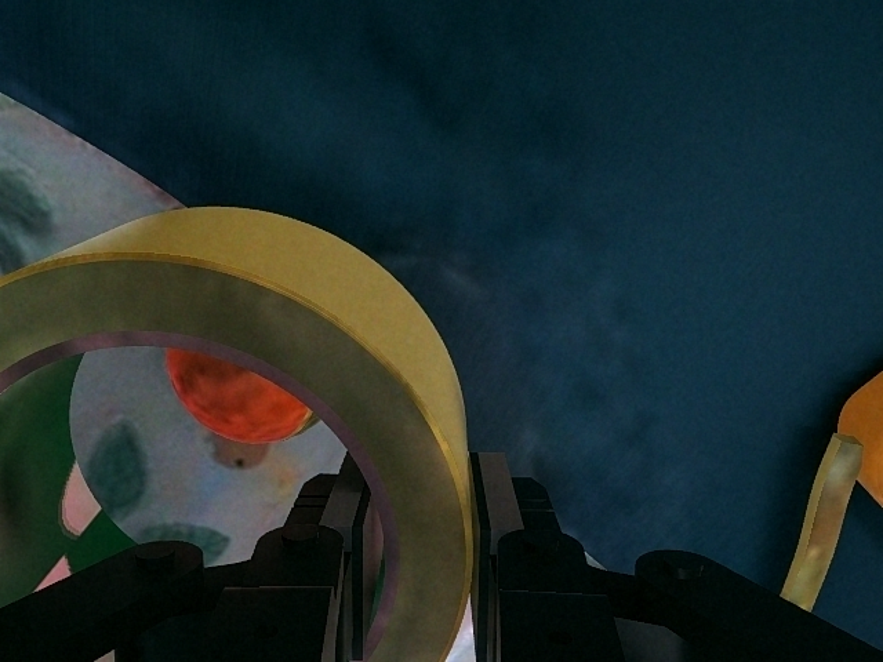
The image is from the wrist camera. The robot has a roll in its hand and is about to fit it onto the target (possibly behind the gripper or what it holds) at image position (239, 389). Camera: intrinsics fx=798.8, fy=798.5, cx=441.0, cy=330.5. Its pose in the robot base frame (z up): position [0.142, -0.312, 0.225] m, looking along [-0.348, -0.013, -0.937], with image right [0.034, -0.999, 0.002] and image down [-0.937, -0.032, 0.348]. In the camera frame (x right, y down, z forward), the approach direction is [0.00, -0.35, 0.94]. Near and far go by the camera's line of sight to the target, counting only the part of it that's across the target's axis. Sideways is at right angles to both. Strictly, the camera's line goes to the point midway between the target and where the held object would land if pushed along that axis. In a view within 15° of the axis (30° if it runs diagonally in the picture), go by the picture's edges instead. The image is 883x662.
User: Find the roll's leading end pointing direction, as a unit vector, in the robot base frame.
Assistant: [-0.06, -0.01, -1.00]
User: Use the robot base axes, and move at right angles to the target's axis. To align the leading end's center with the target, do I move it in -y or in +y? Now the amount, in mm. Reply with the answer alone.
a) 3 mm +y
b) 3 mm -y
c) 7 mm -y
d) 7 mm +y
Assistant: a
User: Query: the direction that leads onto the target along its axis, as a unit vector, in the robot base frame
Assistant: [0.00, 0.00, -1.00]
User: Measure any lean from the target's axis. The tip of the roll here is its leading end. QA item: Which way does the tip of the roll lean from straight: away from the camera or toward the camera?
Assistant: The tip leans 3° away from the camera.
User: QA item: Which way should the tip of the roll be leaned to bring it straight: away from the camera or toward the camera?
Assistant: The tip should be leaned 3° toward the camera.
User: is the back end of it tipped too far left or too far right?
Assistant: left
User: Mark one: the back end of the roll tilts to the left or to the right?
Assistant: left
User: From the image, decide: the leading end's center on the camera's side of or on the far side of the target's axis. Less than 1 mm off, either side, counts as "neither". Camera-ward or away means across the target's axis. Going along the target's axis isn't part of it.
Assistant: far side
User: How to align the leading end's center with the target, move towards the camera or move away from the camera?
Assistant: towards
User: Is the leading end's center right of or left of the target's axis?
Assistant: right
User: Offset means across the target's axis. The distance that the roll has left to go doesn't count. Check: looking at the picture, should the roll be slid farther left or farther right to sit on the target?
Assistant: Farther left
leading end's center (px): (235, 437)
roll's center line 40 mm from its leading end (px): (178, 532)
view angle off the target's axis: 28°
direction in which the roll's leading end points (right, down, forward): [0.01, -0.29, 0.96]
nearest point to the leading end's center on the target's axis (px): (221, 422)
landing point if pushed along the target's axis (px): (252, 403)
